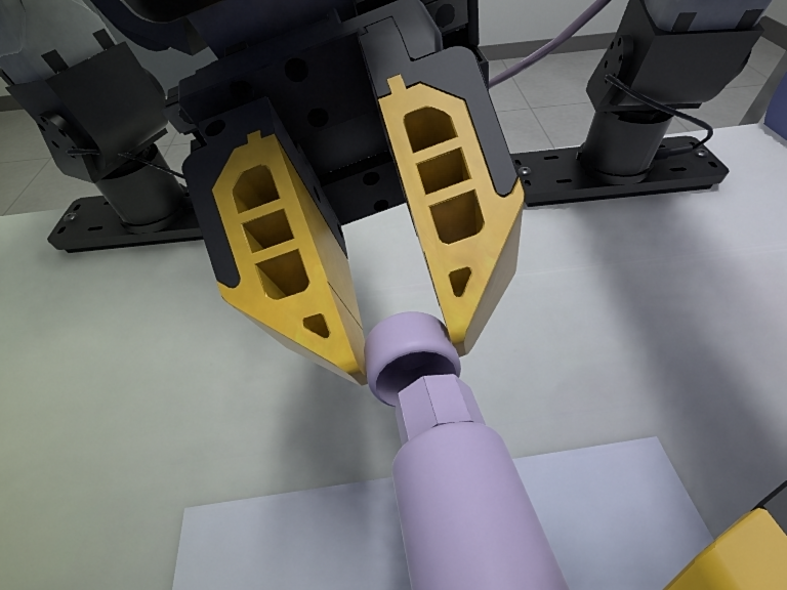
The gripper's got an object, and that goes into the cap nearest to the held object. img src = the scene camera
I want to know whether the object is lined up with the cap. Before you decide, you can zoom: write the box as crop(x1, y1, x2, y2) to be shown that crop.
crop(170, 190, 570, 590)
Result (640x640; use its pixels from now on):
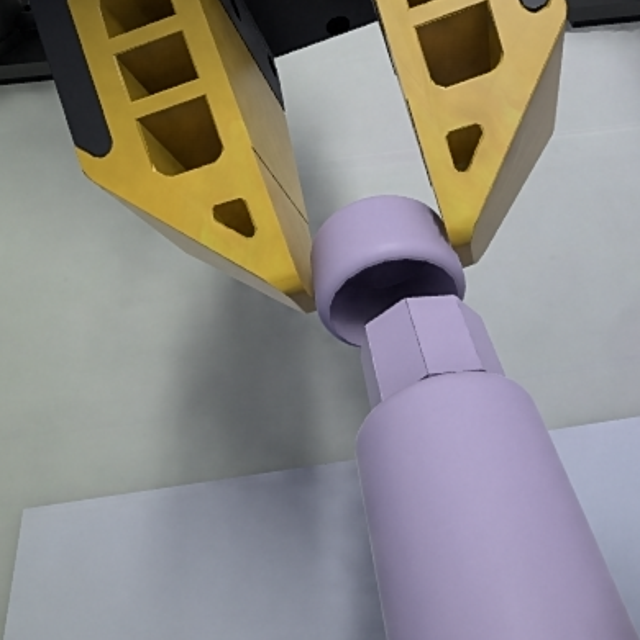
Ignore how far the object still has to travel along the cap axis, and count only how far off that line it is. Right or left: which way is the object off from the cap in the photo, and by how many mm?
Right, 2.3 mm
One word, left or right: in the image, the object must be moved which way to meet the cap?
left
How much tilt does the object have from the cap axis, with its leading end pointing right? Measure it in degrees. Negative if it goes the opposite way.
-1
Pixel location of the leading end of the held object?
(420, 337)
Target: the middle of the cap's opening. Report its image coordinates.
(394, 305)
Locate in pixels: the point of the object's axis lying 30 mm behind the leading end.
(497, 587)
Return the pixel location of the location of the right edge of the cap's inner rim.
(457, 288)
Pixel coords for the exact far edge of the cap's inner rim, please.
(405, 345)
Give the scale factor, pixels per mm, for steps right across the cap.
7.1
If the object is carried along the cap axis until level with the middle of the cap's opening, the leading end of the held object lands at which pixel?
(410, 303)
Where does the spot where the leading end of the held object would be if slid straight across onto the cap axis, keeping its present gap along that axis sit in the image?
(402, 339)
